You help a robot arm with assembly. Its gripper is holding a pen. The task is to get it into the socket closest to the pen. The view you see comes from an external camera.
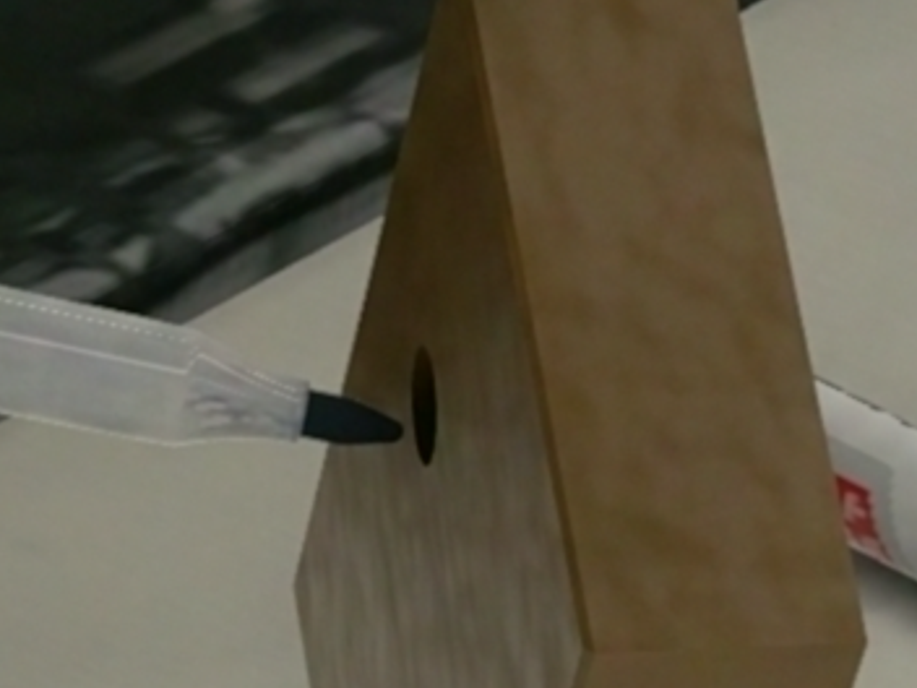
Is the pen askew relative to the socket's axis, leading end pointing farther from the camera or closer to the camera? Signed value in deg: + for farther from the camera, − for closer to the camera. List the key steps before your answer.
If it were straight, the pen would be seen about 78° from end-on
It's seen about 88° from end-on
Its rear end leans 88 - 78 = 10° farther from the camera, so its leading end points closer to the camera
Final answer: -10

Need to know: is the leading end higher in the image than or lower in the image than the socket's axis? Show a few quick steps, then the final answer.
Leading end at x=403, y=433, socket at x=424, y=405
Gap along the axis ≈ 1.8 mm
Pushed straight in, it lands at x=429, y=432
Its miss has a component of 27.0 px down in the image
Scale that way ≈ 14.82 px/mm
Offset = 27.0 / 14.82 = 1.8 mm
Final answer: Lower

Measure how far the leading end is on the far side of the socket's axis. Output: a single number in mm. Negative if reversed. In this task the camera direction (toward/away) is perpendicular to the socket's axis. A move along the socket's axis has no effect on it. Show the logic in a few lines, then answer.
Leading end at x=403, y=433, socket at x=424, y=405
Gap along the axis ≈ 1.8 mm
Pushed straight in, it lands at x=429, y=432
Its miss has a component of 4.7 px closer to the camera
Scale that way ≈ 3.02 px/mm
Offset = 4.7 / 3.02 = 1.6 mm
Final answer: -1.6

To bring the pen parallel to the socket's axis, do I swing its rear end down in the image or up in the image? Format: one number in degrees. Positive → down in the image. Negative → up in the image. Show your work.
Leading end at x=403, y=433
20 mm back along its center line: x=113, y=373
If it were straight, that would be at x=111, y=444
The difference has a component of 71.5 px up in the image
At about 14.9 px/mm, that's 71.5 / 14.9 = 4.8 mm
Its rear end leans asin(4.8 / 20) = 14° that way, so its leading end points down in the image
Final answer: 14

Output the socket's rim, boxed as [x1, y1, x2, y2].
[411, 343, 437, 467]

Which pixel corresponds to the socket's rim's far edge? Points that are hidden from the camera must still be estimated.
x=411, y=406

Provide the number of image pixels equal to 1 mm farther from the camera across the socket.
3.0

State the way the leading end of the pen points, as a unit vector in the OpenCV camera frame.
[0.98, 0.20, 0.02]
